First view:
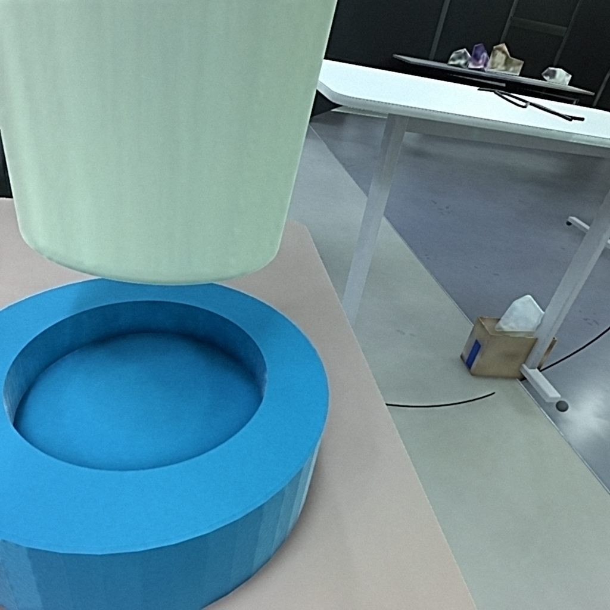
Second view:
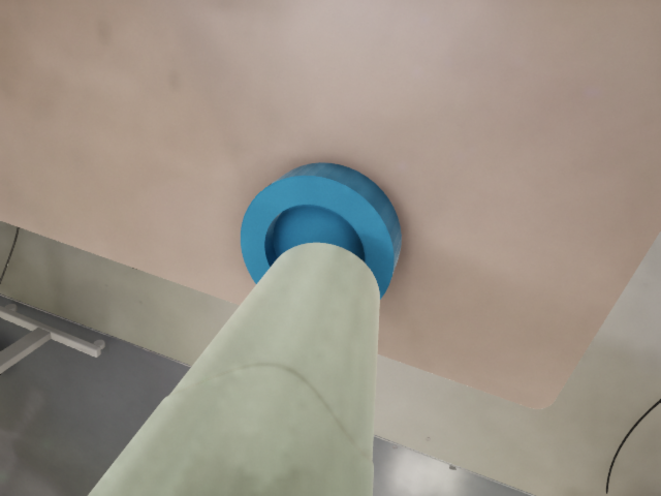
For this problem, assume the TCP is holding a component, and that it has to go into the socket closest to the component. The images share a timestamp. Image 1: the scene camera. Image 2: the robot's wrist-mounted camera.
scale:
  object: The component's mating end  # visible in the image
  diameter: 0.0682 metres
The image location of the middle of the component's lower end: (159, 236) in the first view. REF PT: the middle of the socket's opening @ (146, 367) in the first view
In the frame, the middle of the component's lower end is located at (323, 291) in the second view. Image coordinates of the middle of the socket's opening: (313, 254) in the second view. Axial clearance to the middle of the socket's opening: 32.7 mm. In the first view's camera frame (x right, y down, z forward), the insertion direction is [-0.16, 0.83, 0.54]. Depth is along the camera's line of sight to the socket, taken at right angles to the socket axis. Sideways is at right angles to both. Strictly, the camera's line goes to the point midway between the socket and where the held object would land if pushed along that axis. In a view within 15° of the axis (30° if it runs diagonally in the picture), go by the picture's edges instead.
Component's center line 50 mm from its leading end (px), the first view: (166, 32)
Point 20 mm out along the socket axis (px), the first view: (144, 309)
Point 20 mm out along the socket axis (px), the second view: (303, 268)
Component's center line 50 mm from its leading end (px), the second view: (302, 348)
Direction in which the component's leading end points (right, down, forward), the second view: [0.19, -0.46, 0.87]
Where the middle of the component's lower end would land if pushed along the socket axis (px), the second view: (337, 266)
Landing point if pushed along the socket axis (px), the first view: (160, 330)

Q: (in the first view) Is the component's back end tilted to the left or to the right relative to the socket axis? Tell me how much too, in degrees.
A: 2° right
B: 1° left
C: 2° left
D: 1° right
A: A

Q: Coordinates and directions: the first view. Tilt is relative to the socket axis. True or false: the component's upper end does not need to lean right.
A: true

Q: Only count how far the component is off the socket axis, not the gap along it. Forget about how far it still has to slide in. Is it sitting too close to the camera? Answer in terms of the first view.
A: No

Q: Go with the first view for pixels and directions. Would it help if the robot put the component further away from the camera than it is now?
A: No

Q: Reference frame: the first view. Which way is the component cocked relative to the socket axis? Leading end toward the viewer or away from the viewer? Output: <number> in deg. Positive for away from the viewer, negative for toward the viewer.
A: -6

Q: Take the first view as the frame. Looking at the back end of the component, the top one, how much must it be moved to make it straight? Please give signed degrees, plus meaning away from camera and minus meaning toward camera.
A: -6°

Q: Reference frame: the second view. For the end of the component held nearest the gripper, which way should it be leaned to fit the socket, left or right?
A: left

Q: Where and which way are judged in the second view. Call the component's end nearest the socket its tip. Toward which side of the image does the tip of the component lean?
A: Left
